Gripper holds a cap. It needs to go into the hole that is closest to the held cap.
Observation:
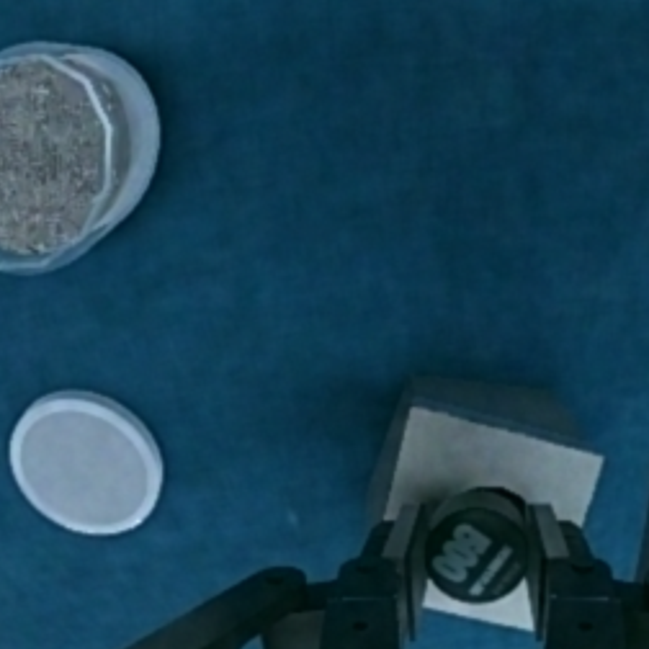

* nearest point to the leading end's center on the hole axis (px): (488, 537)
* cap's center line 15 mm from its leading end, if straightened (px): (478, 555)
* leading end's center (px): (477, 536)
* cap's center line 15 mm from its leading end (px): (476, 558)
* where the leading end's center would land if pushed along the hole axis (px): (476, 533)
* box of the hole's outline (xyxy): [438, 485, 538, 579]
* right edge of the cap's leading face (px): (526, 531)
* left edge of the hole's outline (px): (438, 539)
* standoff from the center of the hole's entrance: 3 mm
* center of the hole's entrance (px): (488, 534)
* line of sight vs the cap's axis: 23 degrees
